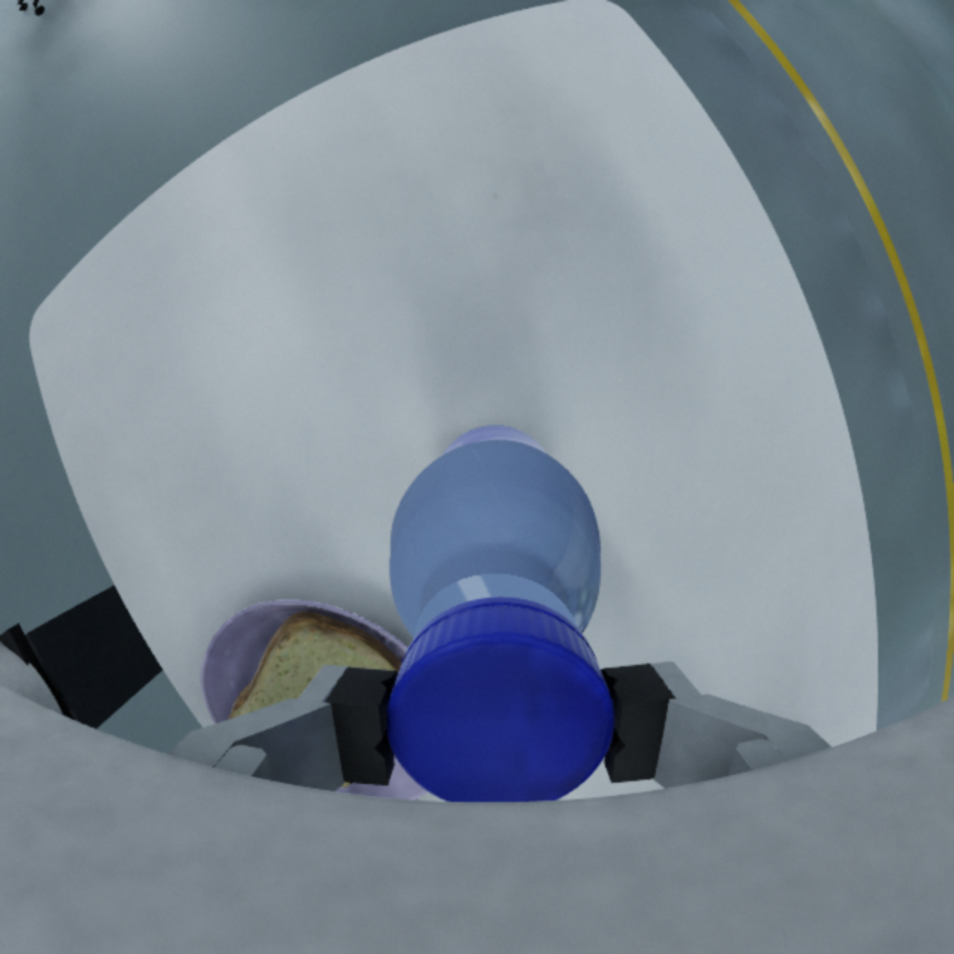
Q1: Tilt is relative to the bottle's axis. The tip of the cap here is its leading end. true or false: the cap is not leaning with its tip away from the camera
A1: false
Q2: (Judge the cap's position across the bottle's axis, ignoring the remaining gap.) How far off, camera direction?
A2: 6.7 mm too far from the camera.
